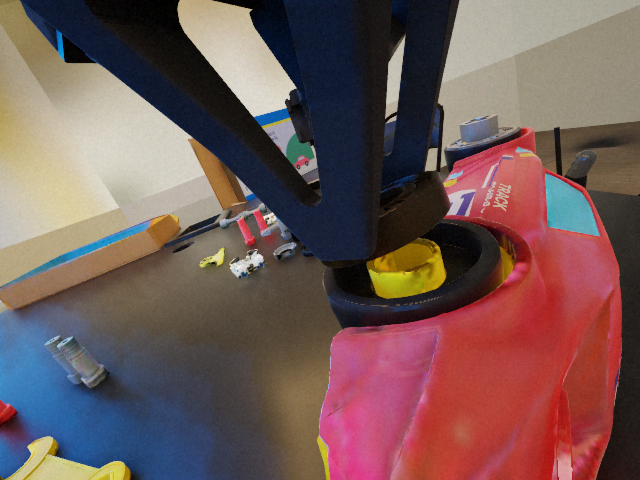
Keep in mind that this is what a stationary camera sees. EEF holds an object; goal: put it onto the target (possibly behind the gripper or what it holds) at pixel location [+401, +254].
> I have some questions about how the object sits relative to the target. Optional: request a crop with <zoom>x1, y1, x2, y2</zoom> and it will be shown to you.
<zoom>290, 120, 500, 330</zoom>
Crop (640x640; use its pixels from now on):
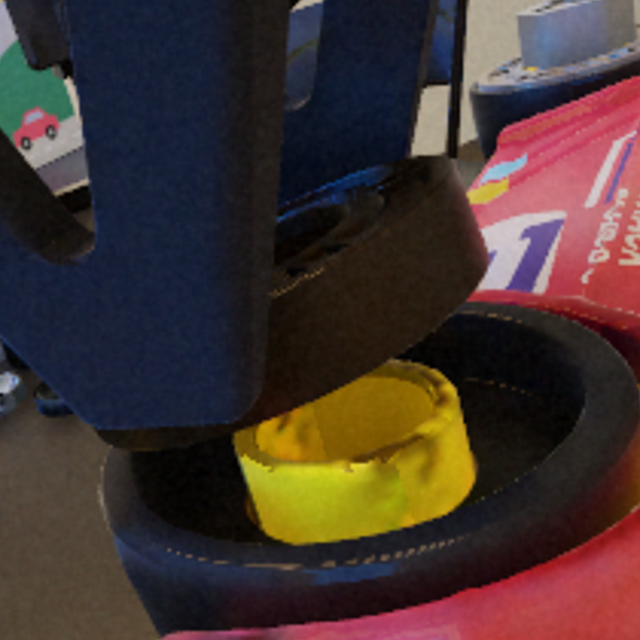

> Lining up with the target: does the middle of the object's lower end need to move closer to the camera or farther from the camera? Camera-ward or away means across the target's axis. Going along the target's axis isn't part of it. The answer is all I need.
closer

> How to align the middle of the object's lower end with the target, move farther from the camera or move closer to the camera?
closer

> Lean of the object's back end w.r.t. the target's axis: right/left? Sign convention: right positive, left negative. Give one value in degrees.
-10

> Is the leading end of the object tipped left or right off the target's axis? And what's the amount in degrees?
right, 10°

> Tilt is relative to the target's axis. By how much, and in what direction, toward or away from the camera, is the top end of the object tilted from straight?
6° away from the camera

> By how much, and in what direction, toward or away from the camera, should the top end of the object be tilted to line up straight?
6° toward the camera

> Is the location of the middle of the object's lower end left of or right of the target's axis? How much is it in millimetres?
left, 3 mm
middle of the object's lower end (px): (278, 338)
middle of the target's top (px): (338, 410)
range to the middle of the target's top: 7.9 cm
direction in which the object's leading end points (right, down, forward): [0.48, 0.85, 0.20]
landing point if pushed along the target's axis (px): (296, 400)
